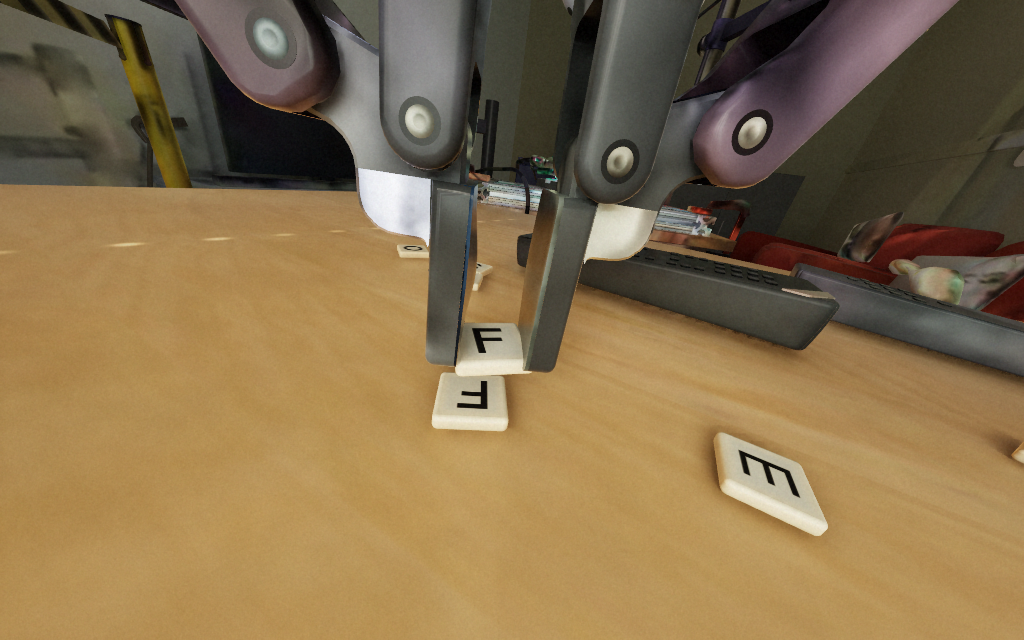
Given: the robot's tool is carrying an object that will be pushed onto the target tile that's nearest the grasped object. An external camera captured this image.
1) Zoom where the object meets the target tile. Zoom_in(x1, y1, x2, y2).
zoom_in(370, 270, 560, 460)
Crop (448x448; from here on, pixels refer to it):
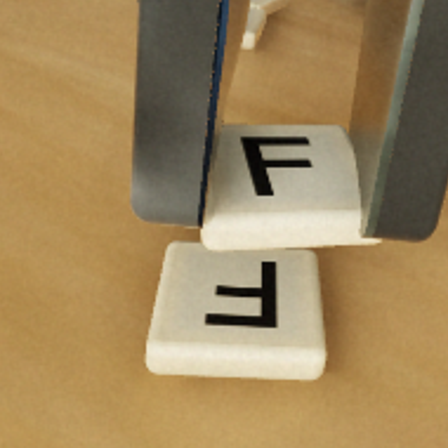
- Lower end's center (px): (280, 196)
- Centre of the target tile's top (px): (241, 291)
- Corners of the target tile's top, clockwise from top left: (167, 235), (318, 245), (329, 357), (143, 349)
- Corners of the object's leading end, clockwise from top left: (186, 150), (340, 149), (388, 247), (201, 256)
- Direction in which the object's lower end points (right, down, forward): [-0.15, 0.87, 0.47]
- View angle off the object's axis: 55°
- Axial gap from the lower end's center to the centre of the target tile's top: 12.1 mm
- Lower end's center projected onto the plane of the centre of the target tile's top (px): (269, 283)
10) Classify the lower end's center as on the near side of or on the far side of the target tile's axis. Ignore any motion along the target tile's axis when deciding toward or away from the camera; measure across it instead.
Far side
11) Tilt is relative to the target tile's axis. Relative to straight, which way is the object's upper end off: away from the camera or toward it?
Its upper end is off toward the camera.
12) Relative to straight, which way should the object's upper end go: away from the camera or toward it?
Its upper end should go away from the camera.
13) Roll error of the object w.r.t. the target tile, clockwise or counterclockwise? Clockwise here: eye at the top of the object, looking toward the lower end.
Counterclockwise
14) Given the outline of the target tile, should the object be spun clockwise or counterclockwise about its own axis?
Clockwise
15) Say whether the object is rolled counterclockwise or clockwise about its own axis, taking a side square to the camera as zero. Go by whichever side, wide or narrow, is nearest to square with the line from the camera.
Counterclockwise
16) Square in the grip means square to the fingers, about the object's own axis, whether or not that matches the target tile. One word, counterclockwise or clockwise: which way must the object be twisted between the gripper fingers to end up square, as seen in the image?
clockwise
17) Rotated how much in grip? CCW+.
+13°
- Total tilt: 2°
